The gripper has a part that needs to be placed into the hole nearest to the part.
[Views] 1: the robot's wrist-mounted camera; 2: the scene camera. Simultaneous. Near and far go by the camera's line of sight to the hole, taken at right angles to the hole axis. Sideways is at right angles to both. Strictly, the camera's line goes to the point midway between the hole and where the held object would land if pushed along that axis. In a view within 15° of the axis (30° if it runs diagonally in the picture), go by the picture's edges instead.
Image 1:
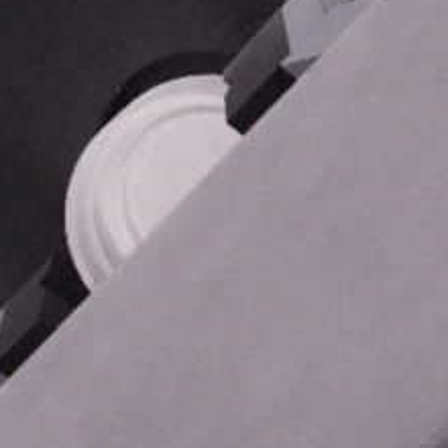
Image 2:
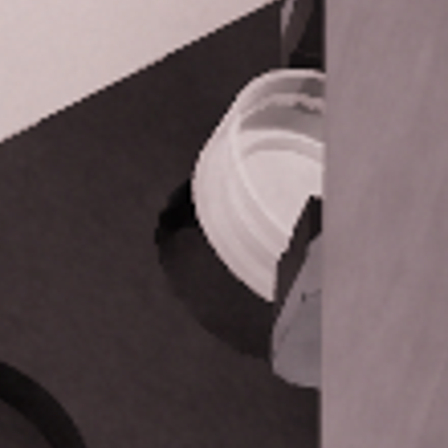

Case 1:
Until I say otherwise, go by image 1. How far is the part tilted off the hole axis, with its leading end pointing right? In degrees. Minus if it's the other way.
0.7
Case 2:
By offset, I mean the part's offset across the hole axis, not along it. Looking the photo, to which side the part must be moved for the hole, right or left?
Left
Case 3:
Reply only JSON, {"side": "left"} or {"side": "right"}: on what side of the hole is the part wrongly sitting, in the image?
{"side": "right"}
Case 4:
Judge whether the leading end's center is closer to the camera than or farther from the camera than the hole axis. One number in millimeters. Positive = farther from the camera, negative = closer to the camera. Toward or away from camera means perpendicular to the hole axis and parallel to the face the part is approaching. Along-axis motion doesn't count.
-2
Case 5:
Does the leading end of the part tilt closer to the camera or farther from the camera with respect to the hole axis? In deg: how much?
0.8° farther
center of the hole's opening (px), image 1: (208, 167)
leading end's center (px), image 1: (214, 195)
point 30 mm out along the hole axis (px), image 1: (169, 255)
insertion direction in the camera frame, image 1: [0.16, -0.36, 0.92]
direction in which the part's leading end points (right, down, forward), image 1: [0.16, -0.34, 0.93]
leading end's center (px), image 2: (295, 222)
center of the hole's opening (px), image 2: (261, 265)
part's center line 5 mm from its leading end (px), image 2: (314, 200)
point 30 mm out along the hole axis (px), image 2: (372, 131)
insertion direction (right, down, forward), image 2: [-0.40, 0.47, 0.79]
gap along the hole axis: 13 mm
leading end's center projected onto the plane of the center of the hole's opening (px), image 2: (251, 275)
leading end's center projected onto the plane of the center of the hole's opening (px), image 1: (227, 162)
